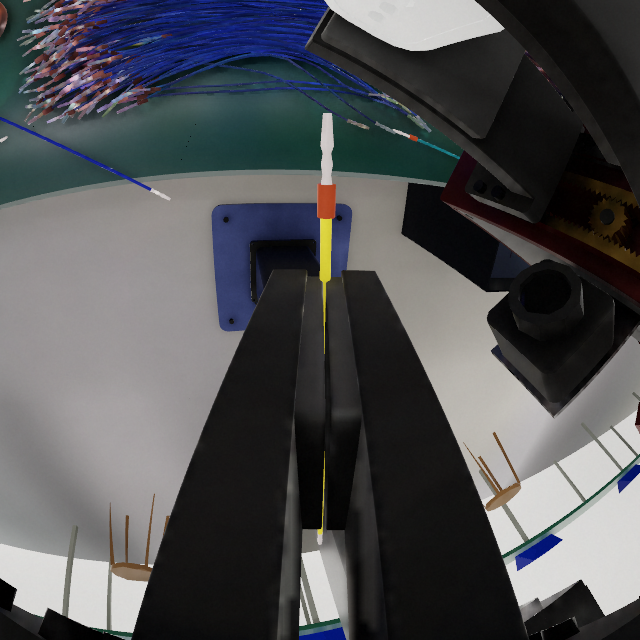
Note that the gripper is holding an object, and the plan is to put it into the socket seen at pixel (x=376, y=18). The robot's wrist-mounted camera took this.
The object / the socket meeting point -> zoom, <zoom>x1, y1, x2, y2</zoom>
<zoom>150, 0, 510, 360</zoom>
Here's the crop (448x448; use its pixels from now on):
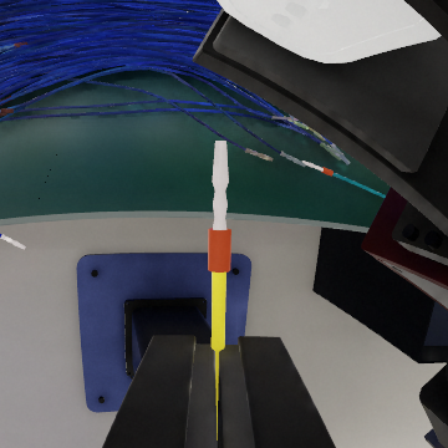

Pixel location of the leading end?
(220, 141)

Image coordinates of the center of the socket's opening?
(281, 22)

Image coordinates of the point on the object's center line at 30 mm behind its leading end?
(217, 352)

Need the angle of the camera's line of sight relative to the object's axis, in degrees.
85 degrees

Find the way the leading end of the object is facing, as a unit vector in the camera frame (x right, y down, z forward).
[0.01, -0.86, -0.51]

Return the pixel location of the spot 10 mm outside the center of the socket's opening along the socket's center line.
(244, 85)

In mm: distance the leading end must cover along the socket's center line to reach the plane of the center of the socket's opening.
16.2 mm

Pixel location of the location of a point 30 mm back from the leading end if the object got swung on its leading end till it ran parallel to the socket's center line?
(127, 340)

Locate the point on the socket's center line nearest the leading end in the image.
(220, 129)

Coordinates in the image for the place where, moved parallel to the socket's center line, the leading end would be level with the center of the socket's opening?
(274, 44)

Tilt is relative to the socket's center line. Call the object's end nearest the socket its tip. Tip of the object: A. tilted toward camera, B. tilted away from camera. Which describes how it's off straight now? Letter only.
A

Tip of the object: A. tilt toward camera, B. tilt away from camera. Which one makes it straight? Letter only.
B

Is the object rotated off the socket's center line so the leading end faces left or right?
left

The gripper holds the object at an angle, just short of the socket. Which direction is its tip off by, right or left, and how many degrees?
Left, 25 degrees

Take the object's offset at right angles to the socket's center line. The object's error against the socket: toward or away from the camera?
Away

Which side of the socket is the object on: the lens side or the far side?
the far side
